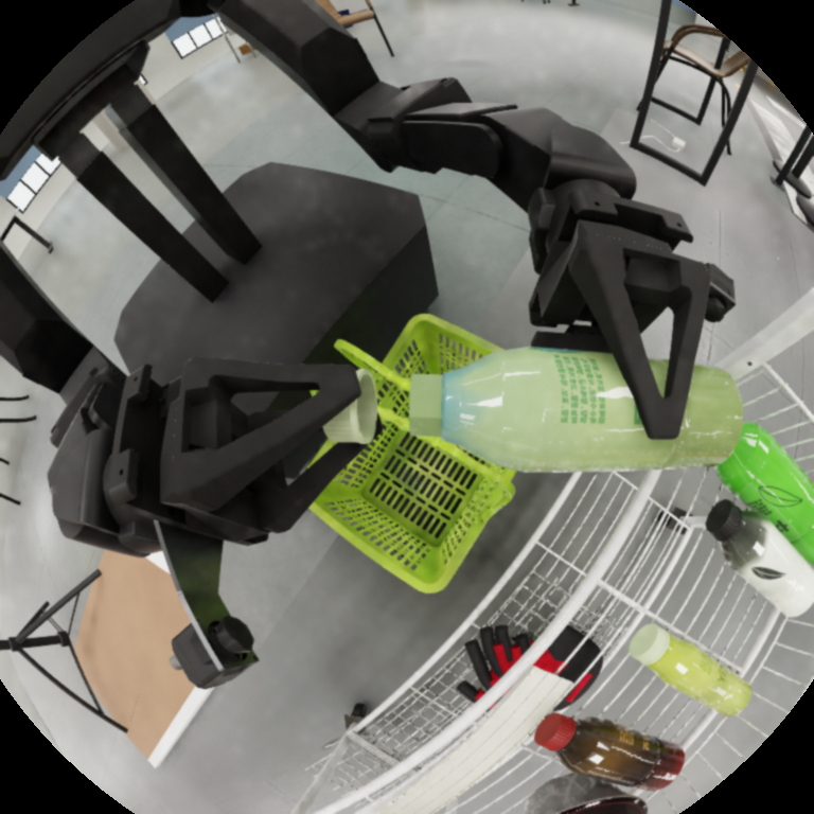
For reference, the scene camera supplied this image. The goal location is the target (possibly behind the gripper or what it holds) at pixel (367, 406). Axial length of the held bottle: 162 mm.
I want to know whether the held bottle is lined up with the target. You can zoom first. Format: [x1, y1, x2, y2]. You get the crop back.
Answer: [280, 180, 680, 580]
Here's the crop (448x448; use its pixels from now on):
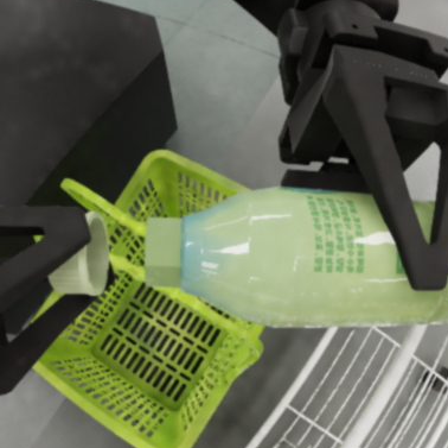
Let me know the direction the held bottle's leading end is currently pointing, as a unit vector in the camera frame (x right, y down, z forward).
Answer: [-1.00, -0.03, 0.09]
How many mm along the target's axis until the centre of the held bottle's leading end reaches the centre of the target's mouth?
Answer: 19 mm
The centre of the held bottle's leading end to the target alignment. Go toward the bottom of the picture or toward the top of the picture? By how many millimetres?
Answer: 0 mm
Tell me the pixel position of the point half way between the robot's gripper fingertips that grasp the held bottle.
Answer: [391, 303]
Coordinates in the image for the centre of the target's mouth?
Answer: [97, 253]
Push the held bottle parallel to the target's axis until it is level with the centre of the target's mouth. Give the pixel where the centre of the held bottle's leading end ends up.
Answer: [97, 253]
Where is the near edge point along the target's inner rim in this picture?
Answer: [86, 253]
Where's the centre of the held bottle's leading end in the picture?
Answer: [147, 252]
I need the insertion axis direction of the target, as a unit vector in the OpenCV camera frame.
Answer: [-0.99, 0.02, 0.17]
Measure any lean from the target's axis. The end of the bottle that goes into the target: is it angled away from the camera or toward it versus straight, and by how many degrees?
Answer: Toward the camera, 5°
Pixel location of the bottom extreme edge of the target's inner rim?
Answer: [98, 290]
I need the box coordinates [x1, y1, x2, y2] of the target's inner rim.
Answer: [86, 216, 107, 290]
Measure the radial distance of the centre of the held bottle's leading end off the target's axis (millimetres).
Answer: 0
